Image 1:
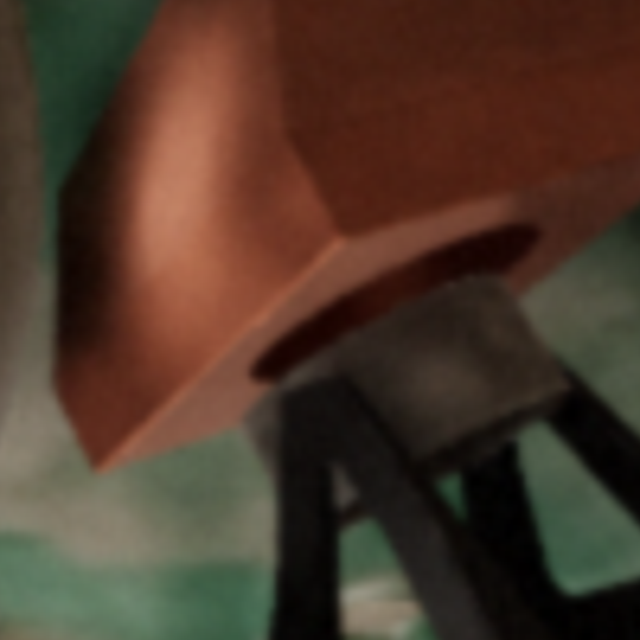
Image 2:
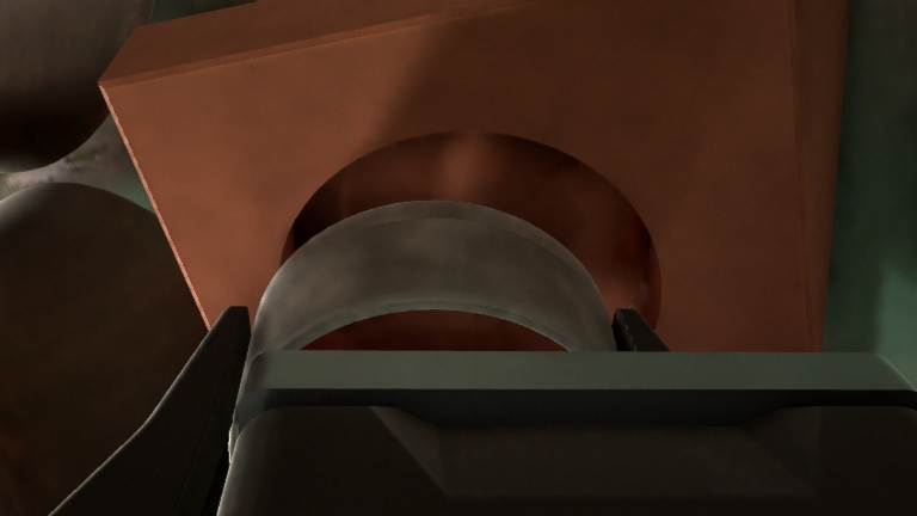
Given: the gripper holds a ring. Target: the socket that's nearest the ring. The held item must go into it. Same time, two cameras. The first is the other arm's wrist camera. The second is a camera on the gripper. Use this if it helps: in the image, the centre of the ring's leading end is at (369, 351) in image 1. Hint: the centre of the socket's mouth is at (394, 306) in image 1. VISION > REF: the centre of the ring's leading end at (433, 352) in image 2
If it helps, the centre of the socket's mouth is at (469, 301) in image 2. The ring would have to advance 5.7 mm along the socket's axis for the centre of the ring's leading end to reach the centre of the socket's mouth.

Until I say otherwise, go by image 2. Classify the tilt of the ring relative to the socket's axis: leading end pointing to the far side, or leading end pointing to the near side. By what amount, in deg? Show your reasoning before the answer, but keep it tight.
Leading end at (433, 352)
10 mm back along its center line: (433, 392)
If it were straight, that would be at (429, 394)
The difference has a component of 1.4 px to the near side
At about 4.9 px/mm, that's 1.4 / 4.9 = 0.3 mm
Its back end leans asin(0.3 / 10) = 2° that way, so its leading end points to the far side
=> far side, 2°

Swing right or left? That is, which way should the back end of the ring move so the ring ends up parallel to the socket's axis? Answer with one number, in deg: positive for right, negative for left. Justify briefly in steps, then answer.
Leading end at (433, 352)
10 mm back along its center line: (433, 392)
If it were straight, that would be at (429, 394)
The difference has a component of 3.4 px right
At about 6.51 px/mm, that's 3.4 / 6.51 = 0.5 mm
Its back end leans asin(0.5 / 10) = 3° that way, so its leading end points left
=> -3

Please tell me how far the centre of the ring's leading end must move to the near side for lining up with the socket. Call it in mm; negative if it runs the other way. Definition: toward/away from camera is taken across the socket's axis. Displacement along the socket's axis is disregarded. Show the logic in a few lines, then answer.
Image 2: leading end at (433, 352), socket at (469, 301)
Image 1: leading end at (369, 351), socket at (394, 306)
Let g be the gap along the axis, d the offset away from image 2's camera, and s the offset to the right in image 2
s ≈ -5.3 mm
In image 2 it looks 8.5 mm out along the axis: 0.6 g + 0.8 d + 0.02 s = 8.5
In image 1 it looks 5.5 mm out along the axis: 0.98 g + 0.11 d + 0.17 s = 5.5
Solving: g = 5.8 mm, d = 6.4 mm
=> 6.4
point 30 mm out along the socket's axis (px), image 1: (468, 443)
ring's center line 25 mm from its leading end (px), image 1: (436, 463)
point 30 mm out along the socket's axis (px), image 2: (463, 429)
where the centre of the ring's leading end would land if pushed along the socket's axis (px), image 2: (434, 330)
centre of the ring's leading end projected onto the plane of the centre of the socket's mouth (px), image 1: (355, 325)
